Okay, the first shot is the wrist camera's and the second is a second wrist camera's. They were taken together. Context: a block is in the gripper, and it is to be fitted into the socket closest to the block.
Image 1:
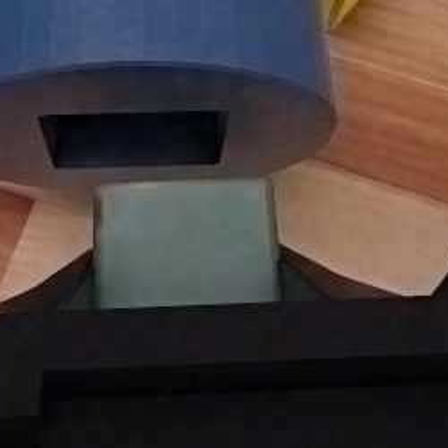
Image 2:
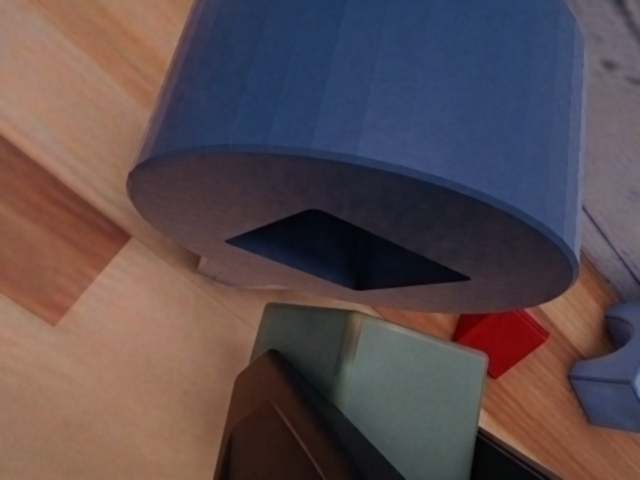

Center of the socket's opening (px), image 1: [135, 142]
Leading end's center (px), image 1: [180, 192]
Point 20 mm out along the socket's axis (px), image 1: [135, 256]
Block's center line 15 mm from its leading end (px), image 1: [184, 284]
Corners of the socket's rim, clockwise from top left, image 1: [34, 115], [230, 109], [219, 164], [55, 169]
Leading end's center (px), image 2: [371, 325]
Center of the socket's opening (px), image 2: [340, 259]
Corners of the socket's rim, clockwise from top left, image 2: [222, 241], [312, 206], [475, 280], [356, 291]
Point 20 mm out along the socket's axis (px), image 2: [316, 371]
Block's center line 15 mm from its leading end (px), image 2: [351, 410]
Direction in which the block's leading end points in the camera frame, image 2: [0.25, -0.94, 0.23]
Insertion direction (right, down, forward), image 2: [0.21, -0.93, 0.31]
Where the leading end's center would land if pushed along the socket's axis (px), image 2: [380, 272]
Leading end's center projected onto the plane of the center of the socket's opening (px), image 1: [179, 137]
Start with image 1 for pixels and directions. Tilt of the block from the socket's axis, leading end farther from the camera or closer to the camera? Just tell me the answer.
Closer
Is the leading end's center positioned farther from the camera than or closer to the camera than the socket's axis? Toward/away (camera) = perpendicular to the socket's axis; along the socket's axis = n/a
Closer
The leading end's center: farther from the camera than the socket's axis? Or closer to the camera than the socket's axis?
Closer
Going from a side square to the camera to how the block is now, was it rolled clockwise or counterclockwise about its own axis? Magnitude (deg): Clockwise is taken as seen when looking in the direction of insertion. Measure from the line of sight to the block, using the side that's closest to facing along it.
Clockwise, 2 degrees
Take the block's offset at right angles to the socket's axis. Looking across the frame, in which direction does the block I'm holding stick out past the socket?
To the right.
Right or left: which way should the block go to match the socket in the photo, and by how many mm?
Left, 8.1 mm
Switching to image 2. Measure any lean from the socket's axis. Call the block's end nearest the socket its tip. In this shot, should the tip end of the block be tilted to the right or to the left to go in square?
It should be tilted to the left.
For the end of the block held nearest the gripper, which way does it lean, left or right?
left
